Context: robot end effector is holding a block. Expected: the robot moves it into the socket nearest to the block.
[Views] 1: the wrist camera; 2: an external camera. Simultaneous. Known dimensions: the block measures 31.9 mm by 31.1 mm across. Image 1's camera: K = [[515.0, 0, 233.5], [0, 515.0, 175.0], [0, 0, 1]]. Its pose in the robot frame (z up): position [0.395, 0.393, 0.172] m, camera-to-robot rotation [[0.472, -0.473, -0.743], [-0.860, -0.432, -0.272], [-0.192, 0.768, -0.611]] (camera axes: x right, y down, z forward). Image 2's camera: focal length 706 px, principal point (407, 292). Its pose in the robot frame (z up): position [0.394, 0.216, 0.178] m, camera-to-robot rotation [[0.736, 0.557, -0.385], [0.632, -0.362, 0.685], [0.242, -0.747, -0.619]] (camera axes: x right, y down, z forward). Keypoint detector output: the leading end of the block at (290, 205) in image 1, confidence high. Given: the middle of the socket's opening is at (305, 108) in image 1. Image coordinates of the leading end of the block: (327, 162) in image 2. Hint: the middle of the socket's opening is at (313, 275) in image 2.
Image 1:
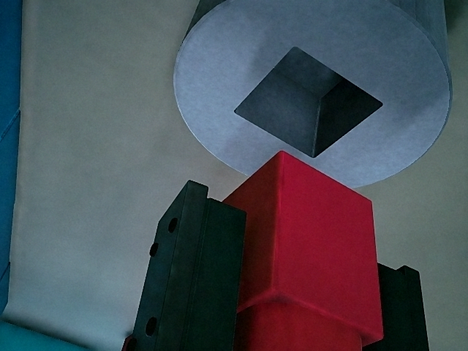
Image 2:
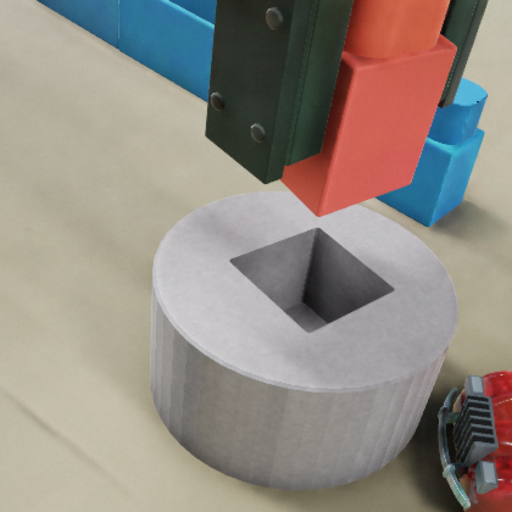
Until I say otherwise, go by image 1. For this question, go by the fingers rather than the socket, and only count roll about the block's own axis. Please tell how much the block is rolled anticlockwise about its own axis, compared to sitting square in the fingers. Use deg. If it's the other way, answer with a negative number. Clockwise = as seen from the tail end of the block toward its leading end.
-7
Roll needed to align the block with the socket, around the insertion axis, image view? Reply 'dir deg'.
ccw 2
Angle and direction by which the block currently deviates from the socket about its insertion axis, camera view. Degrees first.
2° clockwise
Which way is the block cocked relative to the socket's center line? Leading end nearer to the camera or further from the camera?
further
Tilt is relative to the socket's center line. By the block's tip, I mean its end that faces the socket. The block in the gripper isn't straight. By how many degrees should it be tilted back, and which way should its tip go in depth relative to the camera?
3°, tip toward the camera
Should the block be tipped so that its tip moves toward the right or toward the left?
Its tip should move toward the right.
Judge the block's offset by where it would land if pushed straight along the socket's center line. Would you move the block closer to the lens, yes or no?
Yes
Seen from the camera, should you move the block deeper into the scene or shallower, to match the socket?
Shallower
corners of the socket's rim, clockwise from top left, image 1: (294, 45), (384, 104), (313, 158), (232, 111)
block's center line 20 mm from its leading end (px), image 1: (287, 267)
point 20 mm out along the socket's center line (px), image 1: (297, 155)
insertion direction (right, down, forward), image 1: [0.19, -0.77, 0.61]
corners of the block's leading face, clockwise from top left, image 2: (238, 140), (335, 115), (412, 184), (317, 218)
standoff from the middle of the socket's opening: 36.4 mm
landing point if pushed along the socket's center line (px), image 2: (305, 272)
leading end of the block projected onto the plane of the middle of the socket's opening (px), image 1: (304, 113)
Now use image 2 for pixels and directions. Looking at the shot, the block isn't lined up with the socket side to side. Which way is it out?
Left
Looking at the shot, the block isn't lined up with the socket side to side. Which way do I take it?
Right
